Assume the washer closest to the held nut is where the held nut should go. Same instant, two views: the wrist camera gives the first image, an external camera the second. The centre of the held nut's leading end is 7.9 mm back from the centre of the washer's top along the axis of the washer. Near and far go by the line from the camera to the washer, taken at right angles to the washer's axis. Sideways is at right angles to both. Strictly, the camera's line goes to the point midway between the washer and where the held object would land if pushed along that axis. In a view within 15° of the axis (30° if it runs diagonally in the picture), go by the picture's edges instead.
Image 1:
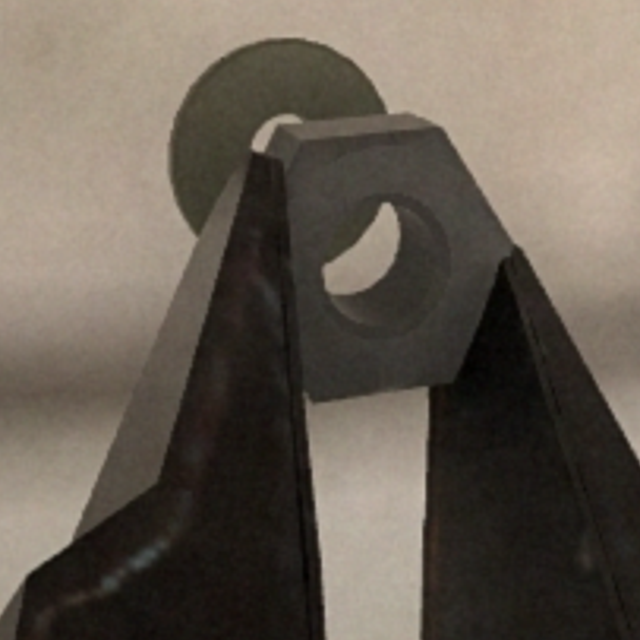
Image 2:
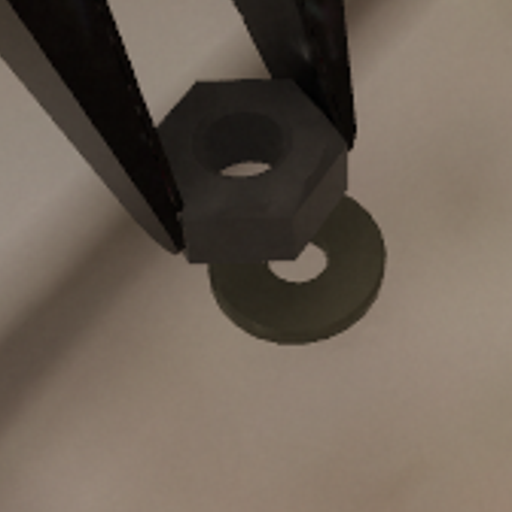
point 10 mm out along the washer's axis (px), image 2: (299, 198)
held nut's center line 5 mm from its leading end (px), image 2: (244, 162)
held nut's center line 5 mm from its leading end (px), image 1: (368, 254)
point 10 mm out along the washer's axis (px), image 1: (336, 166)
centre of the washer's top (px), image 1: (288, 155)
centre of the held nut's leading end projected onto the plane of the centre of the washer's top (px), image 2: (249, 242)
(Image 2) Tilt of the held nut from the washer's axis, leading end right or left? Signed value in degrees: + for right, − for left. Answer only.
+2
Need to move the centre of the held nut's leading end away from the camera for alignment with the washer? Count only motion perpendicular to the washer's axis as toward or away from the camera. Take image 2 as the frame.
no
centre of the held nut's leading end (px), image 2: (247, 197)
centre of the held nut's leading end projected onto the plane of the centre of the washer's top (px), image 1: (306, 221)
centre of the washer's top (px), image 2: (298, 255)
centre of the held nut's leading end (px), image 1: (344, 235)
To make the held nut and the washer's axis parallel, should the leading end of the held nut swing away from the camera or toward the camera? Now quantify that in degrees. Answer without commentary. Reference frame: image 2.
away, 6°
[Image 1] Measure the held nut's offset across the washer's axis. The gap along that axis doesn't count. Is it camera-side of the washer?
No.
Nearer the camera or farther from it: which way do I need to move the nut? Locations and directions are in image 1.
Nearer the camera.
